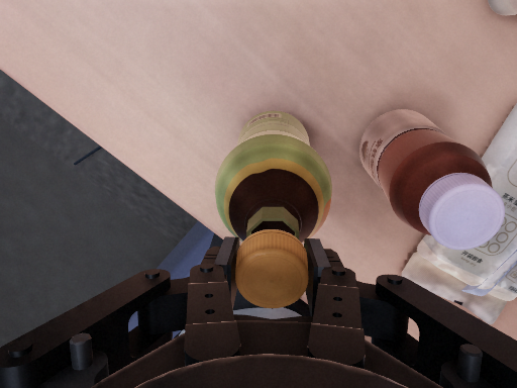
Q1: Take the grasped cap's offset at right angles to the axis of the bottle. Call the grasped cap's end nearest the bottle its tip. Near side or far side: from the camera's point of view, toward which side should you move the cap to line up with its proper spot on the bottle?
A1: Near side
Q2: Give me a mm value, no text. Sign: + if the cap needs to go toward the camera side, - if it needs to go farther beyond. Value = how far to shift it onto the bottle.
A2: 3.1
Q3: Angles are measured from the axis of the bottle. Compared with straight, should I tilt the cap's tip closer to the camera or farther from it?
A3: Farther from the camera.
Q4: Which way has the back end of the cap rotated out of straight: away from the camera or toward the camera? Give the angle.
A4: Away from the camera, 3°
